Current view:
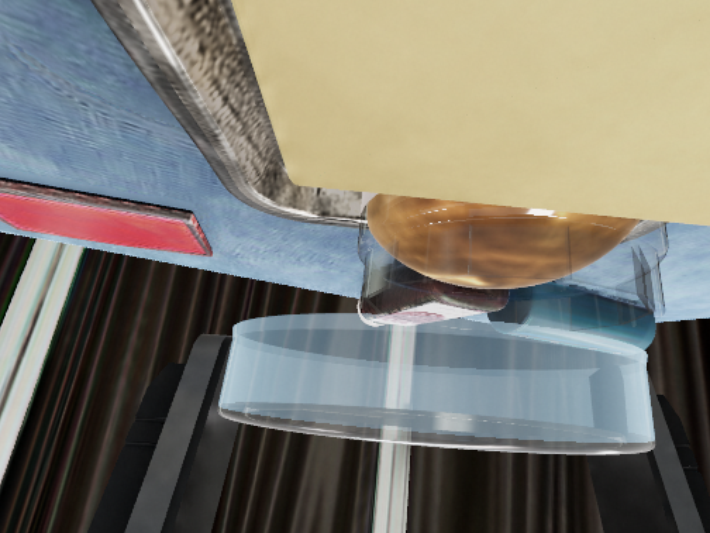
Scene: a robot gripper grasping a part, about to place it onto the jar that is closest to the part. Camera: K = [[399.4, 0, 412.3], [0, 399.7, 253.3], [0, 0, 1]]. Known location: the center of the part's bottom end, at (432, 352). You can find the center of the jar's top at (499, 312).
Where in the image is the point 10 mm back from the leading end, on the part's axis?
(430, 399)
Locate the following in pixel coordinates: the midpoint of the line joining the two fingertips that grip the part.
(426, 346)
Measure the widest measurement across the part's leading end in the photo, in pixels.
414
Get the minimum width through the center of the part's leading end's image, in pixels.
50
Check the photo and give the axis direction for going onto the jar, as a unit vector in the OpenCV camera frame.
[0.06, -0.95, 0.32]
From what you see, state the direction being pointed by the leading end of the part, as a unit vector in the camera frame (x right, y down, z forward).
[0.07, -0.94, 0.34]
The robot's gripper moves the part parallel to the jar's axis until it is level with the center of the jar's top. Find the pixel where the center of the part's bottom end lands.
(435, 292)
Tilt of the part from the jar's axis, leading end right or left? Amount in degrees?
0°
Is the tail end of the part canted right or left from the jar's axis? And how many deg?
0°
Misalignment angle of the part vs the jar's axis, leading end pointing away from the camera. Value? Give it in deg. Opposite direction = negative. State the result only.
1
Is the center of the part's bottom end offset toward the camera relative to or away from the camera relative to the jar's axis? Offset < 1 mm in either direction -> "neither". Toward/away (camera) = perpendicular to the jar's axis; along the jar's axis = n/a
Toward
